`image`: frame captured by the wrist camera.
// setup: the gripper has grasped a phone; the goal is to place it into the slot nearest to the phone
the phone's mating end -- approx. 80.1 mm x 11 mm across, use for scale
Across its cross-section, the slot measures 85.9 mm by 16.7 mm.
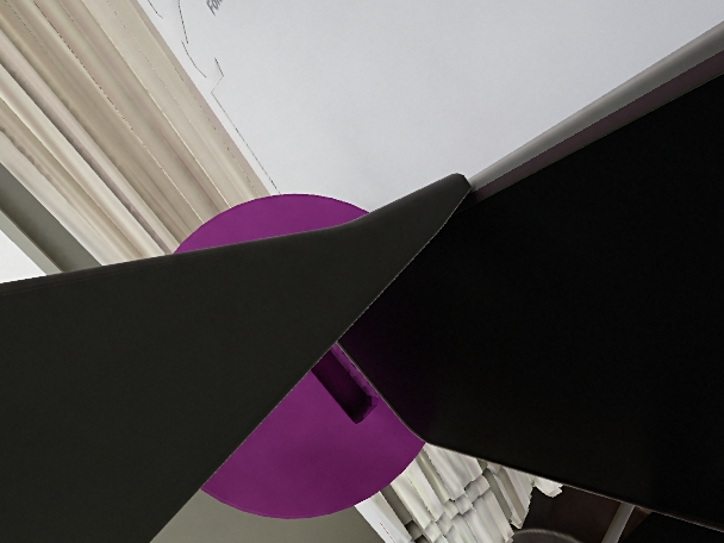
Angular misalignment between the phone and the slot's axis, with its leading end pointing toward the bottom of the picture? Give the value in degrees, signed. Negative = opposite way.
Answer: 0

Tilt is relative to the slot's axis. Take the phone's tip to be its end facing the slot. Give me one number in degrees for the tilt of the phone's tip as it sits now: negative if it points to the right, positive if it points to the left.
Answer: +5°

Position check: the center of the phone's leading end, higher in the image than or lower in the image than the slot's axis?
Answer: Lower

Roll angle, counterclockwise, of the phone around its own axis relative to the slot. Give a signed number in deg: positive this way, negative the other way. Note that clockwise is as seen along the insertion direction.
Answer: 1

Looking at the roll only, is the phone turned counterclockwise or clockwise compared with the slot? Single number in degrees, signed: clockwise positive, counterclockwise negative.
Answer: -1
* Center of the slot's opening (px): [312, 343]
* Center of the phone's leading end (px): [365, 360]
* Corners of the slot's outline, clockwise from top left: [238, 283], [267, 262], [381, 400], [357, 426]
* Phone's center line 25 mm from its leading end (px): [395, 359]
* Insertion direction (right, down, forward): [-0.31, 0.20, 0.93]
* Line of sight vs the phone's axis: 25°
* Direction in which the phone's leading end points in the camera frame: [-0.39, 0.20, 0.90]

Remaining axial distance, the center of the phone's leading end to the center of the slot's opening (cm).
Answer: Hard to tell when looking along the axis: roughly 3 to 5.1 cm. A side view would settle it.
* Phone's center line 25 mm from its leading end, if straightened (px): [389, 359]
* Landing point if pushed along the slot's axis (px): [341, 360]
